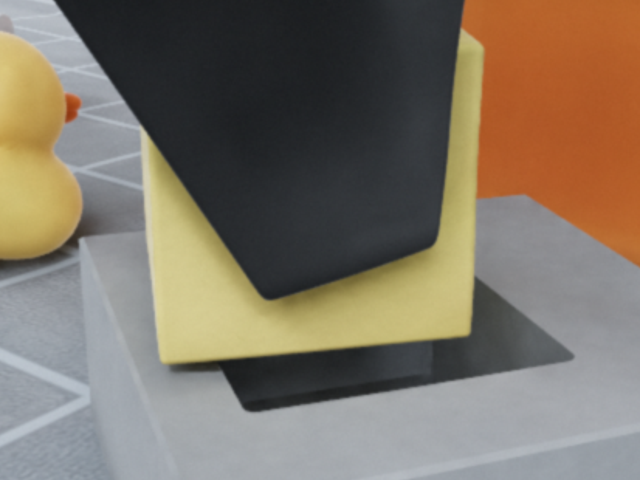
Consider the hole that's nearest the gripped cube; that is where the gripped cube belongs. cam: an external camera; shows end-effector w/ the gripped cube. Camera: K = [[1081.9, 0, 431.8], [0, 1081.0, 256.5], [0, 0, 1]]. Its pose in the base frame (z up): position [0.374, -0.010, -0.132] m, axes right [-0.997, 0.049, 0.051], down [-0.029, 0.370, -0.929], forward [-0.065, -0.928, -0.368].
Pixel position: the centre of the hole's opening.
(361, 314)

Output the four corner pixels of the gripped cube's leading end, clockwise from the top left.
(147, 246), (399, 229), (471, 339), (160, 369)

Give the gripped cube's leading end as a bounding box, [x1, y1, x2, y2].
[147, 229, 471, 369]

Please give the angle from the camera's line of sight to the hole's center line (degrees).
65 degrees

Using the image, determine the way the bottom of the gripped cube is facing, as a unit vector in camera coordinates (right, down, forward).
[-0.04, 0.91, 0.40]

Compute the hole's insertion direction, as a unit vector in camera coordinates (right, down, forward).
[-0.05, 0.93, 0.37]

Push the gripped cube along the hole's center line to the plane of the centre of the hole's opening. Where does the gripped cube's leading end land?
(297, 307)

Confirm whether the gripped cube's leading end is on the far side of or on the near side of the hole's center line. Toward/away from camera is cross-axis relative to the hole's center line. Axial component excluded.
Far side

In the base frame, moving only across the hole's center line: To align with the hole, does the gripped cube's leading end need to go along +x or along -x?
-x

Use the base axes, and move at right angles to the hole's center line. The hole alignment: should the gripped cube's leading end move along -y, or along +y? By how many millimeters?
+y, 1.7 mm

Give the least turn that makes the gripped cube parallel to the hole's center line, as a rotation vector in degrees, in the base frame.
[2, -1, 0]

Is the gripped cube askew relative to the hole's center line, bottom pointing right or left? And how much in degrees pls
Right, 1 degree

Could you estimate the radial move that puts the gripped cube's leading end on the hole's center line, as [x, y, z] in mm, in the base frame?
[-8.1, 1.7, 0.0]

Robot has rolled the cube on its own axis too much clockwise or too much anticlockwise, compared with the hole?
clockwise

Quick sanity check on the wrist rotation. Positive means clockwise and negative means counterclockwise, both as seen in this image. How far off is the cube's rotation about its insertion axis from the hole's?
8°

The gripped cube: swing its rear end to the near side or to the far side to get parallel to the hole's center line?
Far side

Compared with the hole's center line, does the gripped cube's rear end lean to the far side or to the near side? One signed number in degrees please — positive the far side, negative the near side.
-2
